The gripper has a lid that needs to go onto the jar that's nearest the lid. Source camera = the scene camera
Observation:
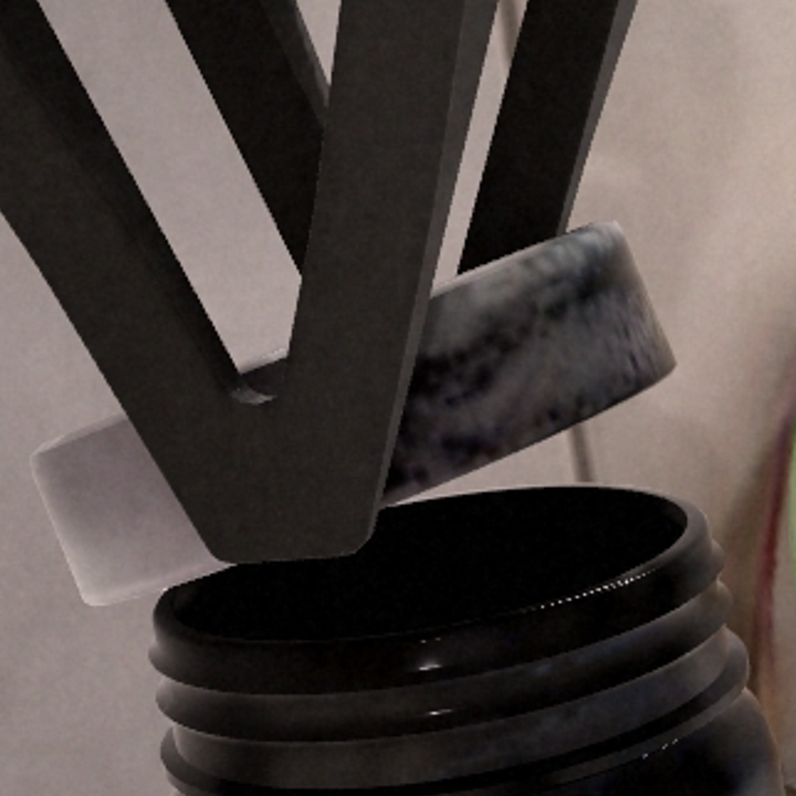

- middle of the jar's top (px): (428, 557)
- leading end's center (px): (382, 484)
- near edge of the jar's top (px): (443, 632)
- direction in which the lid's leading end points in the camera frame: [0.37, 0.93, 0.02]
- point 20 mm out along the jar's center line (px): (394, 366)
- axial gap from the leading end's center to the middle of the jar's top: 8.0 mm
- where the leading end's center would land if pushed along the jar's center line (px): (395, 559)
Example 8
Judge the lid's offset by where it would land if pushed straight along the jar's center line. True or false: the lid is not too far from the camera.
False
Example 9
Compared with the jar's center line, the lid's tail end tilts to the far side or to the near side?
far side
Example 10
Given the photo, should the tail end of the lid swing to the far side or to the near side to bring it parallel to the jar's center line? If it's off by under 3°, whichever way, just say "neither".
near side
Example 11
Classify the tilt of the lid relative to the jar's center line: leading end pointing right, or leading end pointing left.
right
